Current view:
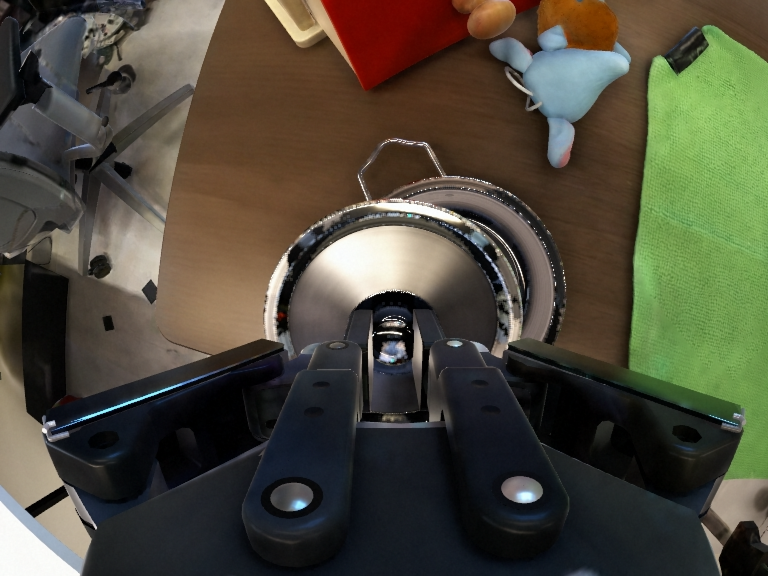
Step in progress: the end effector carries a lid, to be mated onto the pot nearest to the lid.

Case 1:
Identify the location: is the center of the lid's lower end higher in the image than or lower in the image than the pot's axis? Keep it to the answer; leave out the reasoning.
lower

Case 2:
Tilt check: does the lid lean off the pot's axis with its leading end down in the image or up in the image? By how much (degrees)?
up, 16 degrees

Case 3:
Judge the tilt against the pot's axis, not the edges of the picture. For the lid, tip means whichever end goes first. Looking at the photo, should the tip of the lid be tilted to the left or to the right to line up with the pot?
To the right.

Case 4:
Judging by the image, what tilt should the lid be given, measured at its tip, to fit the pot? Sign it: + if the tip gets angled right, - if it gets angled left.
7°

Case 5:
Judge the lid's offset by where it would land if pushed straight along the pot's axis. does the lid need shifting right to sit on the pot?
yes

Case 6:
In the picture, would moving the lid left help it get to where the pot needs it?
No
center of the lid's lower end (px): (393, 330)
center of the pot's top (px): (450, 296)
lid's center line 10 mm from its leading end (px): (393, 342)
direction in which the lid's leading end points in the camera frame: [0.01, -0.35, 0.94]

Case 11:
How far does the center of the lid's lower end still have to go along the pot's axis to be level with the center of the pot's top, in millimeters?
Unclear when looking along the axis: probably 11 to 27 mm. A side view would help.
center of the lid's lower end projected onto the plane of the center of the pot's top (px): (397, 323)
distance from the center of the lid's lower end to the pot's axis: 24.6 mm
